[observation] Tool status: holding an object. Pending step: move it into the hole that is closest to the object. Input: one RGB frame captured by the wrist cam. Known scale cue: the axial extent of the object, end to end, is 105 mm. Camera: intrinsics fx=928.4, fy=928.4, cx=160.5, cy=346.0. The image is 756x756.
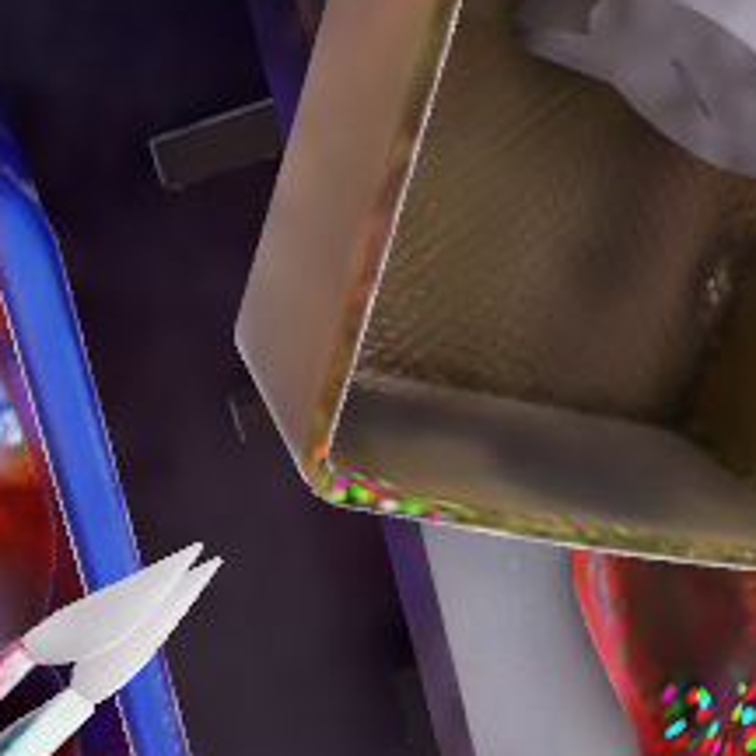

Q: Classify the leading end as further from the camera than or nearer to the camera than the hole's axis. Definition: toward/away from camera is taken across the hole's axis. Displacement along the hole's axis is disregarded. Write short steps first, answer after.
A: Leading end at x=211, y=551, hole at x=691, y=88
Gap along the axis ≈ 106.5 mm
Pushed straight in, it lands at x=679, y=96
Its miss has a component of 13.7 px further from the camera
Scale that way ≈ 2.95 px/mm
Offset = 13.7 / 2.95 = 4.6 mm
Final answer: further
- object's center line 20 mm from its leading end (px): x=125, y=622
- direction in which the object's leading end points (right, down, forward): [0.74, -0.66, -0.13]
